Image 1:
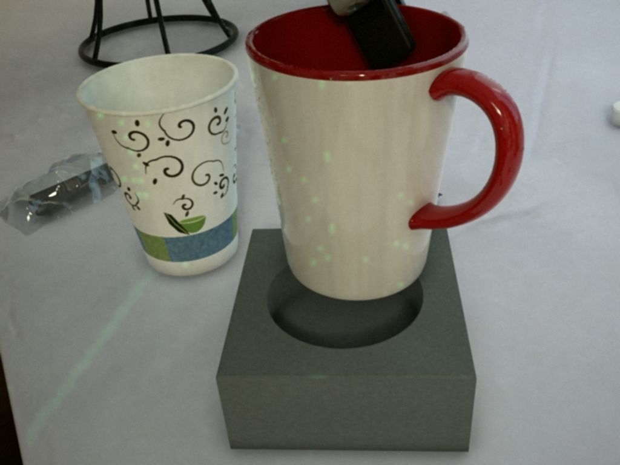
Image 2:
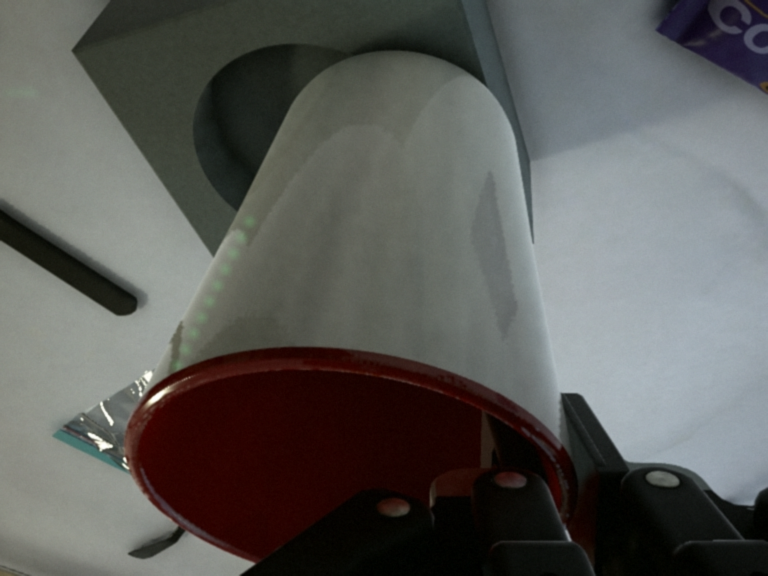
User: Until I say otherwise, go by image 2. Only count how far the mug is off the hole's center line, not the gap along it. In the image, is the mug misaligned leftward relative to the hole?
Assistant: No
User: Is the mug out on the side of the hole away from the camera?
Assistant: No
